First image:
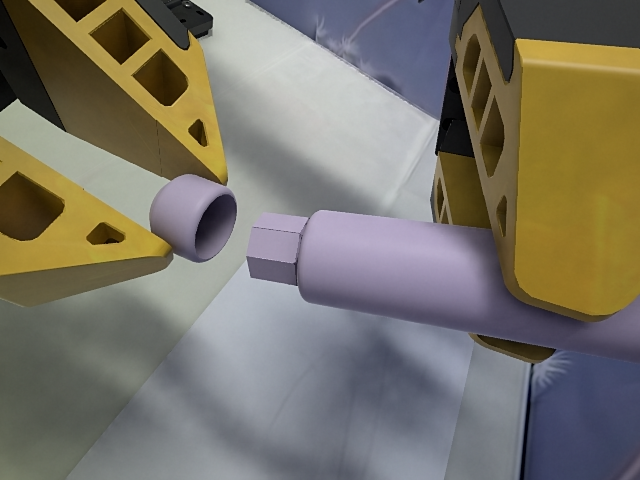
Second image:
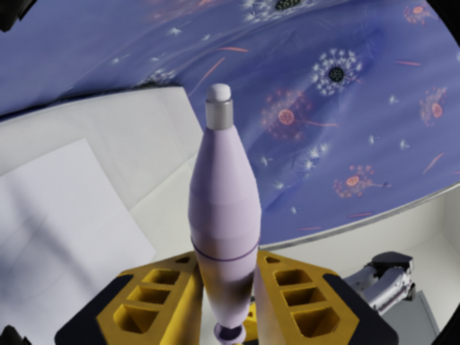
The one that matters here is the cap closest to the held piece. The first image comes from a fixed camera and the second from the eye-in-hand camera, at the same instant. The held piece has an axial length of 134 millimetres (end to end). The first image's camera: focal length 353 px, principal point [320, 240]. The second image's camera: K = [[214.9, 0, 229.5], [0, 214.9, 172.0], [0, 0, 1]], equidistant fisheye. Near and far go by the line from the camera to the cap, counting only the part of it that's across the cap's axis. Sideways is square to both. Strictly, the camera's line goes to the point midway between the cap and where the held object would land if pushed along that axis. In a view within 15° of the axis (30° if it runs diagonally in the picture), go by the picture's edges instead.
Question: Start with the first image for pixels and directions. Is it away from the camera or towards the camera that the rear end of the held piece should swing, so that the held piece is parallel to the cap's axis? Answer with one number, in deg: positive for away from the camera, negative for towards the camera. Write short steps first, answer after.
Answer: If it were straight, the held piece would be seen about 70° from end-on
It's seen about 66° from end-on
Its rear end leans 70 - 66 = 4° towards the camera, so its leading end points away from the camera
Final answer: 4

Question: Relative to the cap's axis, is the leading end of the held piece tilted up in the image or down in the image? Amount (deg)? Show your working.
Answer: Leading end at [262, 246]
50 mm back along its center line: [485, 279]
If it were straight, that would be at [468, 331]
The difference has a component of 53.3 px up in the image
At about 4.77 px/mm, that's 53.3 / 4.77 = 11.2 mm
Its rear end leans asin(11.2 / 50) = 13° that way, so its leading end points down in the image
Final answer: Down, 13°

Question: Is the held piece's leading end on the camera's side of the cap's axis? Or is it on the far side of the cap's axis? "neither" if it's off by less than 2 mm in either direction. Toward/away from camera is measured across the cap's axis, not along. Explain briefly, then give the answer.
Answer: The first image: leading end at [262, 246], cap at [216, 226]
The second image: leading end at [230, 317], cap at [228, 329]
Let g be the gap along the axis, d the offset away from the first image's camera, and s the offset downward in the first image
s ≈ 0.2 mm
In the first image it looks 11.5 mm out along the axis: 0.89 g + 0.46 d = 11.5
In the second image it looks 4.8 mm across the axis (right is positive): -1.0 d = 4.8
Solving: g = 15.4 mm, d = -4.8 mm
Final answer: Camera's side
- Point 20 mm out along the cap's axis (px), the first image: [284, 254]
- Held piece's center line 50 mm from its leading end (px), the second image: [228, 286]
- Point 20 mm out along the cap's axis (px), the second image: [222, 317]
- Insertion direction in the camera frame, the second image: [0.18, 0.90, 0.40]
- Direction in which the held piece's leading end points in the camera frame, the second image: [0.02, 0.83, 0.56]
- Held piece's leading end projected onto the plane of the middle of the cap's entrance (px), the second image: [234, 326]
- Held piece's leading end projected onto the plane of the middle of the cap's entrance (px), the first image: [208, 224]

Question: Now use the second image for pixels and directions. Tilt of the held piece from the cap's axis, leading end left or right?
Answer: Left

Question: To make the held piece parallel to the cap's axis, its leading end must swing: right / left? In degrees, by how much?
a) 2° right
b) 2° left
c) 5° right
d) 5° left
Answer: c
